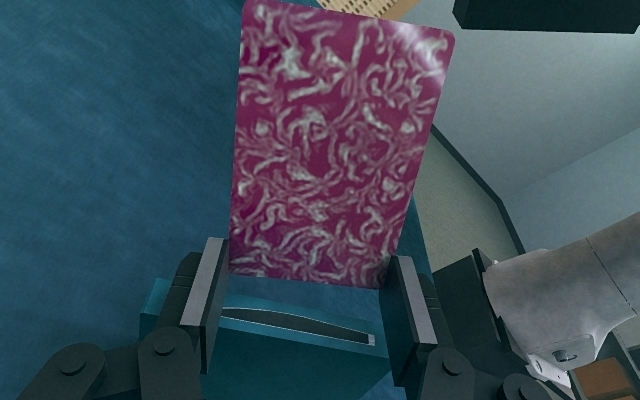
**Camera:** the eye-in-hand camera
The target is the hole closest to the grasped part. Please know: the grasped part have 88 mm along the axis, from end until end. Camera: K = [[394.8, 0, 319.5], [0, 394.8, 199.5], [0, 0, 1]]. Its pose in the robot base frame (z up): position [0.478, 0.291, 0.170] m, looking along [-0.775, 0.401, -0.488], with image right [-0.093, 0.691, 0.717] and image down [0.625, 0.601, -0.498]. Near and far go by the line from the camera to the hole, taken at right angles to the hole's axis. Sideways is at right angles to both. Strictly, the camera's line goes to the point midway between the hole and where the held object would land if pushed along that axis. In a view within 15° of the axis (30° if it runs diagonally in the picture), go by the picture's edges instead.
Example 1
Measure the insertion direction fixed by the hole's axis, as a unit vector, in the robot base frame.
[-0.05, 0.45, -0.89]

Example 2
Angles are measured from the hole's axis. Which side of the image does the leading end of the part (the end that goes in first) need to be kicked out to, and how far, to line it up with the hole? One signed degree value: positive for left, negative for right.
15°

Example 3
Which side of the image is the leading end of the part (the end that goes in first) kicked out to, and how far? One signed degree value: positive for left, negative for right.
-15°

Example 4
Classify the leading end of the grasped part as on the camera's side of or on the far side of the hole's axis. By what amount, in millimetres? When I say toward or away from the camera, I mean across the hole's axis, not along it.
far side, 8 mm

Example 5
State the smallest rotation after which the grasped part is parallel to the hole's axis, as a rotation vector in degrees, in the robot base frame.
[-11, 14, 8]

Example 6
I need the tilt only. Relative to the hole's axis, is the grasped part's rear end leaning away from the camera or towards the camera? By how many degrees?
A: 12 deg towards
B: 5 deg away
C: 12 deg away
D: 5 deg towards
C

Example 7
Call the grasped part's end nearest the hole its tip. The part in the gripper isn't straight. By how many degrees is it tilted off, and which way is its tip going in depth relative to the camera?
12°, tip toward the camera
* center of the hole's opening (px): (290, 321)
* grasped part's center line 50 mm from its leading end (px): (330, 150)
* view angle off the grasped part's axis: 52 deg
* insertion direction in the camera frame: [-0.32, 0.68, 0.66]
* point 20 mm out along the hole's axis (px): (307, 292)
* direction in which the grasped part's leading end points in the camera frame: [-0.15, 0.88, 0.44]
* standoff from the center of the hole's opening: 14 mm
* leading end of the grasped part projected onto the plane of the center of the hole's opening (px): (295, 302)
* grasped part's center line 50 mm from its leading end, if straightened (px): (361, 182)
